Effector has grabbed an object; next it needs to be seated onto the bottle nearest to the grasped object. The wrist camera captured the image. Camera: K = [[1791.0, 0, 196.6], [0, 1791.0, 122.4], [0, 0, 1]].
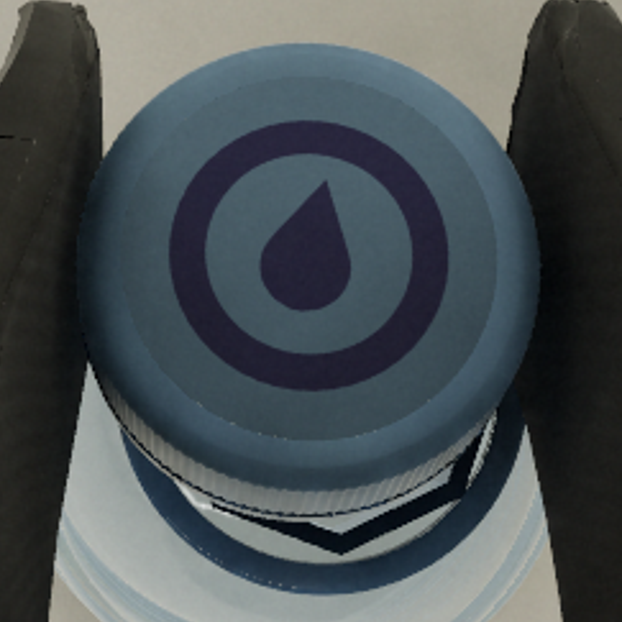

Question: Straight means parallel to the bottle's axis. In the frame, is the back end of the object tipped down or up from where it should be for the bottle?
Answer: up
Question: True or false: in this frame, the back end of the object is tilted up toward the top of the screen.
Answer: True
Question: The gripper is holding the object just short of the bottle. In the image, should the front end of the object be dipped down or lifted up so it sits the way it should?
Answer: up
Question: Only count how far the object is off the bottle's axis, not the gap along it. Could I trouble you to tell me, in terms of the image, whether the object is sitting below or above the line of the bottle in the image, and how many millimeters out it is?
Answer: Above, 5.2 mm
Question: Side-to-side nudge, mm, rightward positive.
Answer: 2.3 mm
